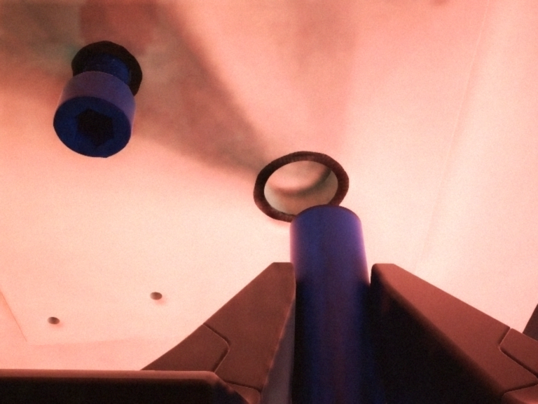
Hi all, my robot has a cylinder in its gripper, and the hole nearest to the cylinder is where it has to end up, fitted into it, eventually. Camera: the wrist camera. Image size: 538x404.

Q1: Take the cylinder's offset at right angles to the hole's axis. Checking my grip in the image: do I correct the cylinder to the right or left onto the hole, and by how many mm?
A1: Left, 3.6 mm
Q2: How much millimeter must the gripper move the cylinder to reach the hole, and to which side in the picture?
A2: 3.6 mm to the left
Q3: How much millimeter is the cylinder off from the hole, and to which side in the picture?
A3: 3.6 mm to the right
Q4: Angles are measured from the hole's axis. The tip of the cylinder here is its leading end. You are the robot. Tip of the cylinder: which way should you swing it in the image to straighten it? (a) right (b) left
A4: b
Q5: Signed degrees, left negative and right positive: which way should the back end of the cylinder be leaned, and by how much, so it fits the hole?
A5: +6°
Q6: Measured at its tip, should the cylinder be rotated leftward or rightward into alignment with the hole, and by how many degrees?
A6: Leftward, 6°
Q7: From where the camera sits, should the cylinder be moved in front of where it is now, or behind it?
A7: in front
